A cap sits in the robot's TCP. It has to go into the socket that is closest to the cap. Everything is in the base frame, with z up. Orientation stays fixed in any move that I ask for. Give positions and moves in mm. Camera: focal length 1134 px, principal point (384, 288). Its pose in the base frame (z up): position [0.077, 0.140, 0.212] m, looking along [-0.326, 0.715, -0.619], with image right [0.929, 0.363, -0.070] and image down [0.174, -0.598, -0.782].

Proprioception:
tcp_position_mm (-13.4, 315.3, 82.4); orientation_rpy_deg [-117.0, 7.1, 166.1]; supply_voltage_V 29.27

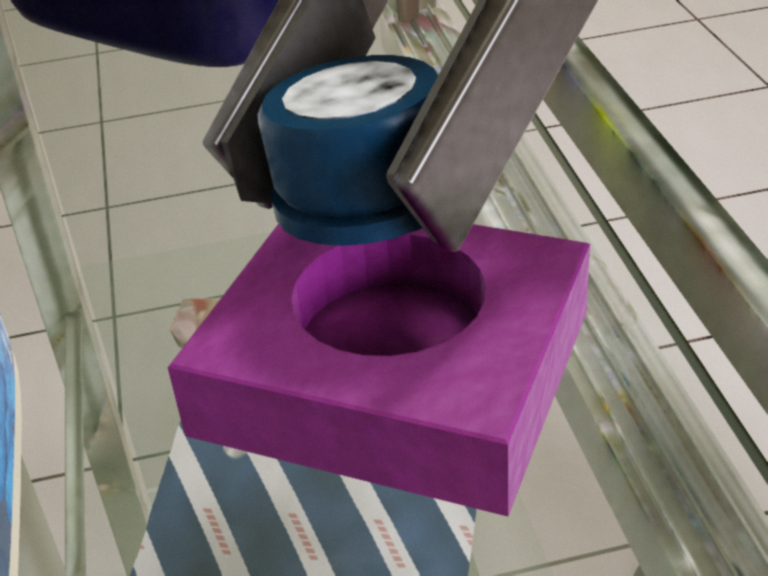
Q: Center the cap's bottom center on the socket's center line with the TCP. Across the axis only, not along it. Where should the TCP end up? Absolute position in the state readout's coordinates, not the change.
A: (-9.3, 311.8, 82.4)

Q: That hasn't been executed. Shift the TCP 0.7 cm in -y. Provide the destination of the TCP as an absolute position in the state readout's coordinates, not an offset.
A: (-13.4, 308.3, 82.4)
